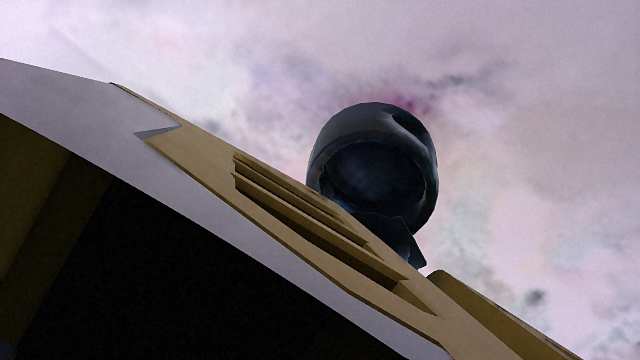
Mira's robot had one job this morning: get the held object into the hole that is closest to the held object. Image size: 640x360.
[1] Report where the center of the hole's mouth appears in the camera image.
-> (370, 193)

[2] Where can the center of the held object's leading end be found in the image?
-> (366, 253)

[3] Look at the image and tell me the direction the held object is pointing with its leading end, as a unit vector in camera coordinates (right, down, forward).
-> [0.16, -0.54, 0.82]

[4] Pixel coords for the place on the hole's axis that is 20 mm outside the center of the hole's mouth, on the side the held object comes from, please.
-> (362, 291)

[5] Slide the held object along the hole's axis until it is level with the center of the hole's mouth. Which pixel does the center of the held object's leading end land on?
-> (366, 247)

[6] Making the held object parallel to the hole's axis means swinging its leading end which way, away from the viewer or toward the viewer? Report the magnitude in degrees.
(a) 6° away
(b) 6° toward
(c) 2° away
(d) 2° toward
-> a

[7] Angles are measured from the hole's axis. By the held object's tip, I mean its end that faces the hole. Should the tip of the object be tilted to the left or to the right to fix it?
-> The tip should be tilted to the left.

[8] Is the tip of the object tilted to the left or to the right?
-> The tip is tilted to the right.

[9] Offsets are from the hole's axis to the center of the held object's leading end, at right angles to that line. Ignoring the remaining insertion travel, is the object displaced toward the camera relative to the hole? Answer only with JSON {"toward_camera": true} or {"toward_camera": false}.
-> {"toward_camera": false}

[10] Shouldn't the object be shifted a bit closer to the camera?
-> Yes

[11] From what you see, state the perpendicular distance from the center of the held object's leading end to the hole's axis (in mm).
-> 8
